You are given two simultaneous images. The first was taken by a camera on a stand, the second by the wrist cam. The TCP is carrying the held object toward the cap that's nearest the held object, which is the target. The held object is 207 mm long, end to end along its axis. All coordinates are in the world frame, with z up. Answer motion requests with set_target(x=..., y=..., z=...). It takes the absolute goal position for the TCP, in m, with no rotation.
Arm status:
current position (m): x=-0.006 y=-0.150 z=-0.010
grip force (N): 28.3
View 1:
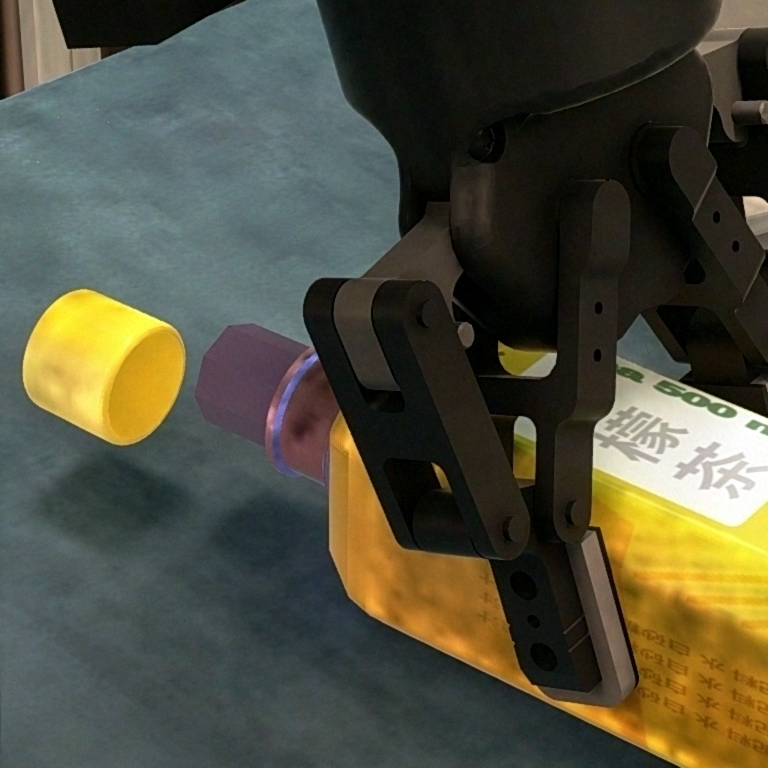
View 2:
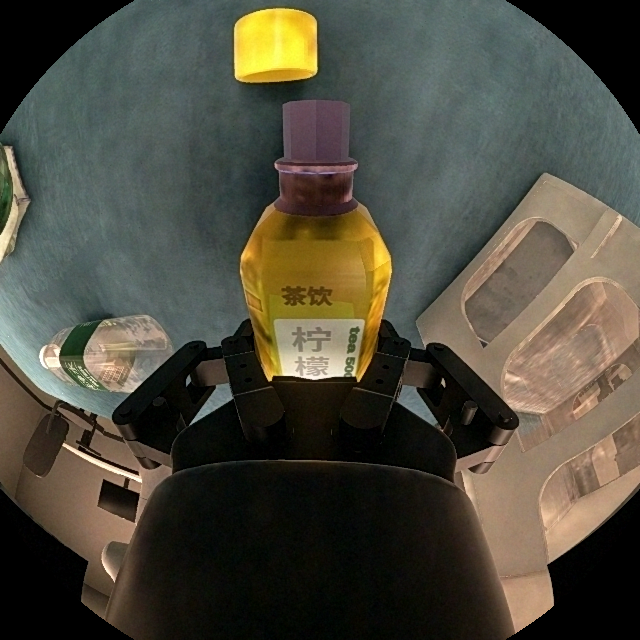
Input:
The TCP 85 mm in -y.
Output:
set_target(x=-0.006, y=-0.235, z=-0.010)
